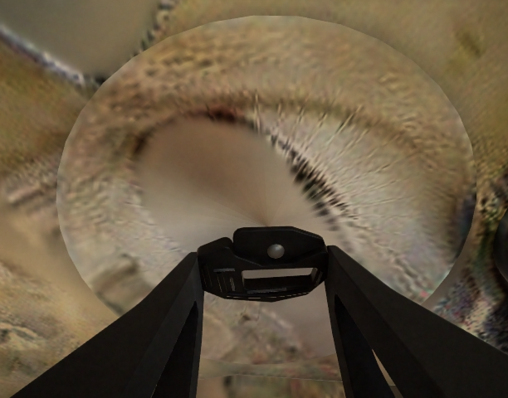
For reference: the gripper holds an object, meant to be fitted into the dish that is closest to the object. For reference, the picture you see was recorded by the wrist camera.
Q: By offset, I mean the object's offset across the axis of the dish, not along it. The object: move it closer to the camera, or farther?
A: Farther
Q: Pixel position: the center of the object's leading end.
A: [263, 260]
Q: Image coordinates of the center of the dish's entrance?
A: [266, 240]
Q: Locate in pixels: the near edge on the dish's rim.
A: [252, 38]
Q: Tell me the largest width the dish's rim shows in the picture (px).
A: 385 px
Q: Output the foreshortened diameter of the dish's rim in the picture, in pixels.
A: 316 px
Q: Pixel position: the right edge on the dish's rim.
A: [452, 226]
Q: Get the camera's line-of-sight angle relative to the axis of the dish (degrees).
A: 39°
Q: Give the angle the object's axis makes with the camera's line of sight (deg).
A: 42°
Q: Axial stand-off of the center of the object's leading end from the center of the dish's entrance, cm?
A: 1.8 cm
